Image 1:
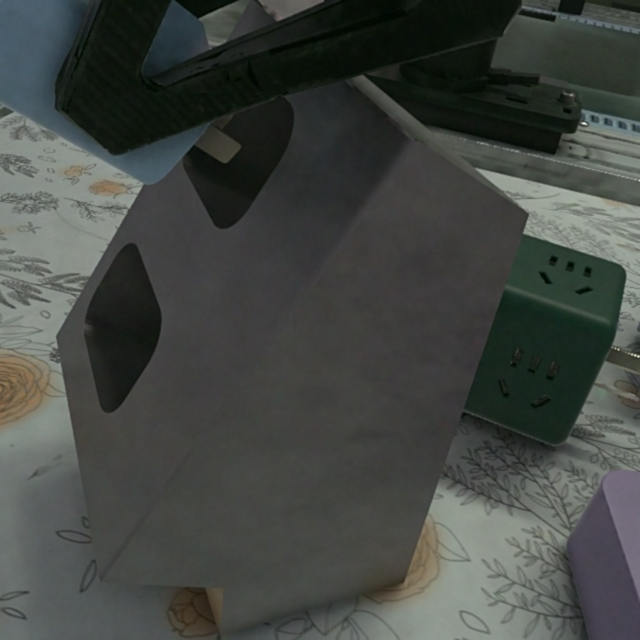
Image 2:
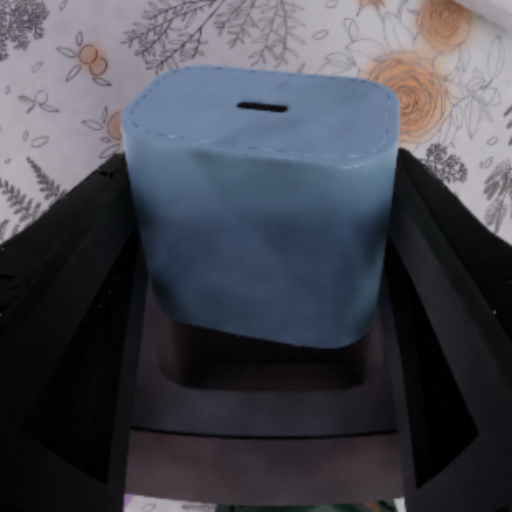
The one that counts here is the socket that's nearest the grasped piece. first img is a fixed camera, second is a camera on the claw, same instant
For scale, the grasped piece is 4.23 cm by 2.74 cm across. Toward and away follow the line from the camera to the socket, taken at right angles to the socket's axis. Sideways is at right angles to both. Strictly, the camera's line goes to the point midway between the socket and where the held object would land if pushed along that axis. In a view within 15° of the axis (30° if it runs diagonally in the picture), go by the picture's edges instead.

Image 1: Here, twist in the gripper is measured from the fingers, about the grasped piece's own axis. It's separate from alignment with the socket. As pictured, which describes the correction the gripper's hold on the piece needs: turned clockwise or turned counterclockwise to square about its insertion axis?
It needs to be turned counterclockwise.
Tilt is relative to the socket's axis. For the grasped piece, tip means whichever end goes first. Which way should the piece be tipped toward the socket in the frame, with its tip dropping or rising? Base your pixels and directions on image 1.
rising
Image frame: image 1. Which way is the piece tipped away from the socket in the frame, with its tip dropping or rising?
dropping
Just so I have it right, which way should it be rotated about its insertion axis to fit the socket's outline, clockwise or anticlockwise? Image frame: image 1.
Anticlockwise
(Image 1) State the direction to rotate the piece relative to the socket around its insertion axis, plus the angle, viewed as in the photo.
counterclockwise, 13°
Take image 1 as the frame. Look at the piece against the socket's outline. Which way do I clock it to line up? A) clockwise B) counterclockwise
B
